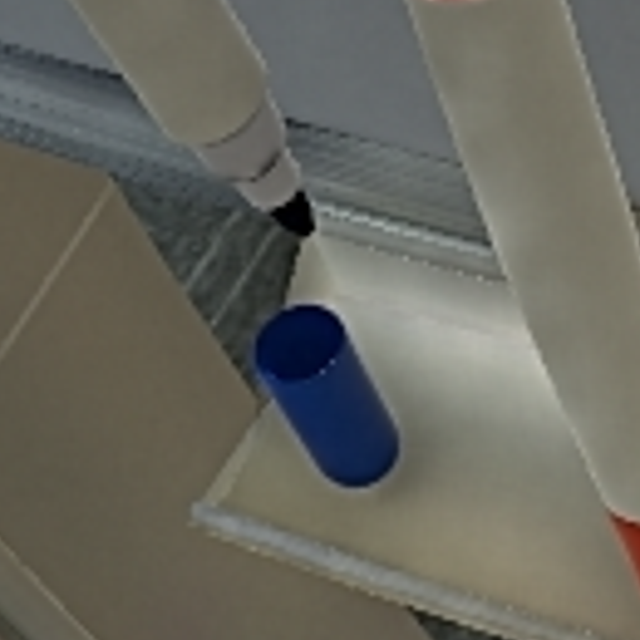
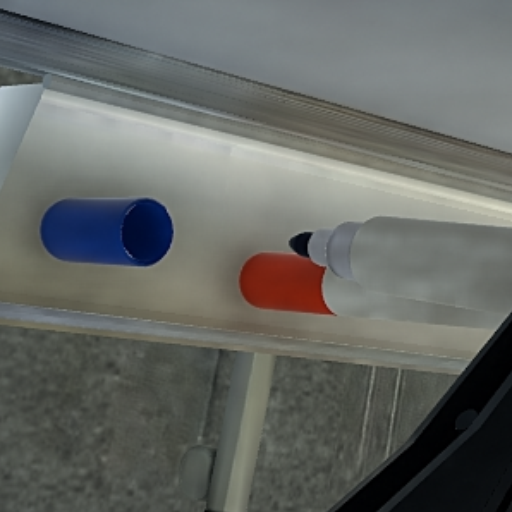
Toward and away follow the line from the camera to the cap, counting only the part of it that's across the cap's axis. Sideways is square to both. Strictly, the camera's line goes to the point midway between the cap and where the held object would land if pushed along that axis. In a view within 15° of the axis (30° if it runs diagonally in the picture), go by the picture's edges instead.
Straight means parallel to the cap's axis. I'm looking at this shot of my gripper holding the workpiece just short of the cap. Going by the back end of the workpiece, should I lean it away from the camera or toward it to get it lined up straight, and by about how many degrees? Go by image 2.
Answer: Away from the camera, 5°
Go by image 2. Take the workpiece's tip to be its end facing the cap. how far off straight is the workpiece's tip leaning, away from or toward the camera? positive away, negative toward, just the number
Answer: +5°
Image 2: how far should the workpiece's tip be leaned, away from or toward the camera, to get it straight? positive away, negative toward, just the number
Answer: -5°
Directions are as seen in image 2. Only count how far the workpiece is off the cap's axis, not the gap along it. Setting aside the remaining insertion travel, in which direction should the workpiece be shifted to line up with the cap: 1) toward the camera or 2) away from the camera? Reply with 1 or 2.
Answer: 1
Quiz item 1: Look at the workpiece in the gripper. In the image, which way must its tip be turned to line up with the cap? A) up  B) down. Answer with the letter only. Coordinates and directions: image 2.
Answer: B
